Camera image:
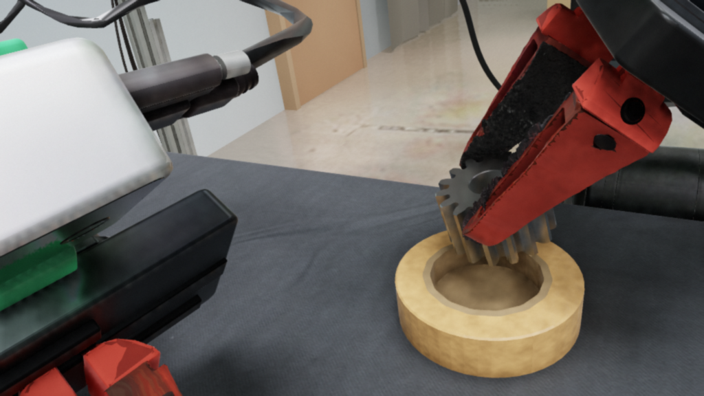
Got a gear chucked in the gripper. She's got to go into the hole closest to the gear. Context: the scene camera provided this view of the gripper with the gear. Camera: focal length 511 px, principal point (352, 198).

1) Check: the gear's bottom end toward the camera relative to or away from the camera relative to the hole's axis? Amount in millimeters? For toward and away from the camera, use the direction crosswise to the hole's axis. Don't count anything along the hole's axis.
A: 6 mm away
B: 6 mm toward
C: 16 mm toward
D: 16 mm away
D

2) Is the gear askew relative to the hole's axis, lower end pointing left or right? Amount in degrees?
12 deg right

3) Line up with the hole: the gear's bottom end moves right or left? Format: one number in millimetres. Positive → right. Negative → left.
-6

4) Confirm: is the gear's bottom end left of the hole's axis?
no

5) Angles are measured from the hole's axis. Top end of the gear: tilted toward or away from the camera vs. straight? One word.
toward
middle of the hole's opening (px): (485, 273)
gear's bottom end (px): (501, 230)
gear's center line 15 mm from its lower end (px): (493, 202)
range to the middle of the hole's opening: 21.3 cm
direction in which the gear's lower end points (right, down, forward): [0.35, 0.78, 0.51]
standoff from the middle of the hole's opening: 10 mm
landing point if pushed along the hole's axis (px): (501, 250)
